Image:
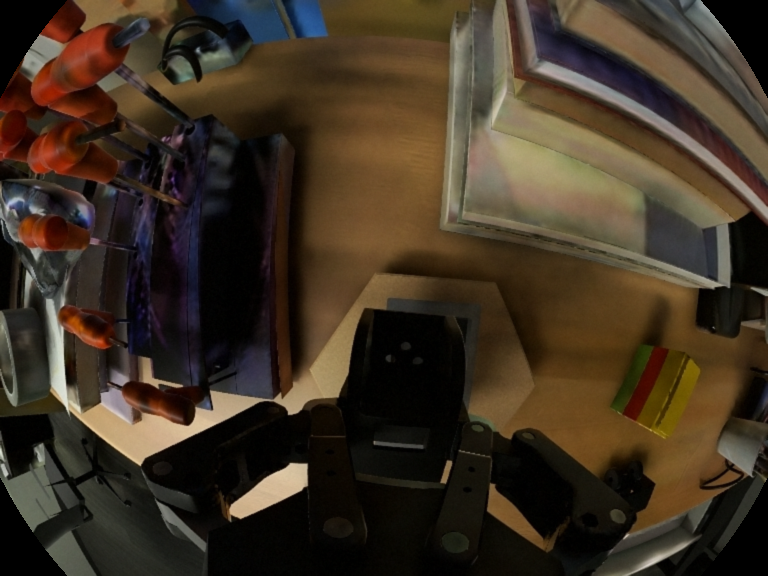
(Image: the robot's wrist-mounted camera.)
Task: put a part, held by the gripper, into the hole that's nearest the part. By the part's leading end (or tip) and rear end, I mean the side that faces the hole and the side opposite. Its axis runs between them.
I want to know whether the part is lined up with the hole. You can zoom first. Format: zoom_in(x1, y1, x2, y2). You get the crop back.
zoom_in(250, 180, 550, 480)
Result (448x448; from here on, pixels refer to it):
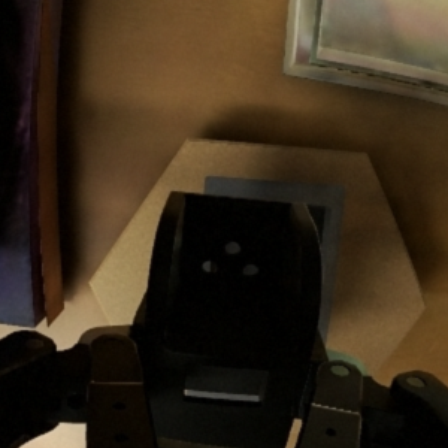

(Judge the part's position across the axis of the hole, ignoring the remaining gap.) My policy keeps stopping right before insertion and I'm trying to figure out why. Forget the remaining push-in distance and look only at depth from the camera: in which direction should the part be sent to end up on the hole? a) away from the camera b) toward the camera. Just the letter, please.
a

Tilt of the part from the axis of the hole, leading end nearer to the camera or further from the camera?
nearer

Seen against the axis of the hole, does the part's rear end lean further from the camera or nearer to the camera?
further

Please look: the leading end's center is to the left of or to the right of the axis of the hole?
left

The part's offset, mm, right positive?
-15.1 mm

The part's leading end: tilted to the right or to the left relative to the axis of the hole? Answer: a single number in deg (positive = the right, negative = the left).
3
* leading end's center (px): (225, 304)
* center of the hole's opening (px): (264, 301)
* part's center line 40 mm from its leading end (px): (222, 374)
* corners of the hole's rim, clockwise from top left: (216, 197), (331, 206), (306, 391), (198, 384)
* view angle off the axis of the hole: 17°
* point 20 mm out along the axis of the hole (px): (268, 316)
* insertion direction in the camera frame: [0.06, 0.03, 1.00]
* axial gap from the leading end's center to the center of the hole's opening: 29.1 mm
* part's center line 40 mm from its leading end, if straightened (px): (224, 346)
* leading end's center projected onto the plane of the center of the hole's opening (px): (225, 284)
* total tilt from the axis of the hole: 13°
